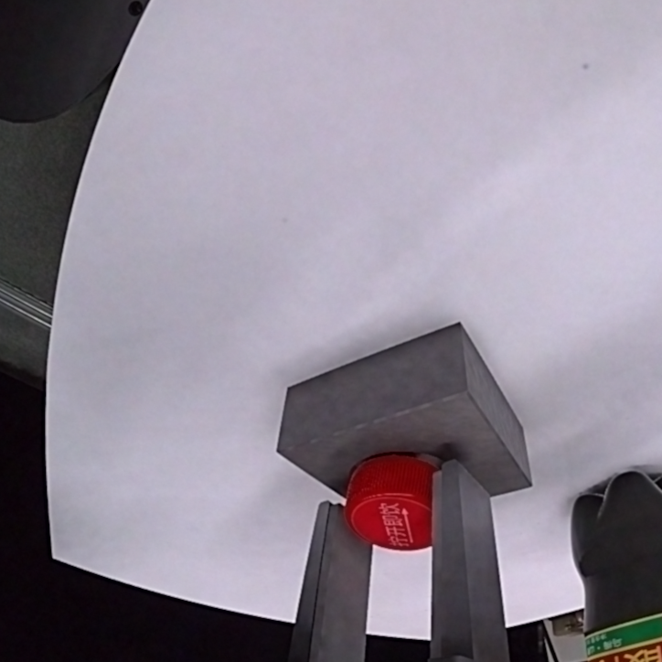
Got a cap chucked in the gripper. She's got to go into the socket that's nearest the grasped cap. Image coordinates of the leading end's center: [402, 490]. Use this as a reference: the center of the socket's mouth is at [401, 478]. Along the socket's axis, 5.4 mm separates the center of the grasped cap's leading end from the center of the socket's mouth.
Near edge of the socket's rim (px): [401, 451]
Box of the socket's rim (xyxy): [349, 451, 454, 500]
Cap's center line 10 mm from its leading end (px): [397, 518]
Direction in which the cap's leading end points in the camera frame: [0.08, -0.64, 0.76]
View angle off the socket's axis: 63 degrees
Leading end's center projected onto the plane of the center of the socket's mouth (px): [402, 473]
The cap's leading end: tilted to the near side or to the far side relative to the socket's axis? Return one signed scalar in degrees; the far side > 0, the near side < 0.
+13
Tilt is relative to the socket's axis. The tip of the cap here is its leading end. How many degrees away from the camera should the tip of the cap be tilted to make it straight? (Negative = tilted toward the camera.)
-13°
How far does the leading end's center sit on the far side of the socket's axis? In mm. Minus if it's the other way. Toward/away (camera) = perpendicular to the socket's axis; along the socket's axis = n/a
-3
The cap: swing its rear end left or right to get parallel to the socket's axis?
Right
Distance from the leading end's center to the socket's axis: 3 mm
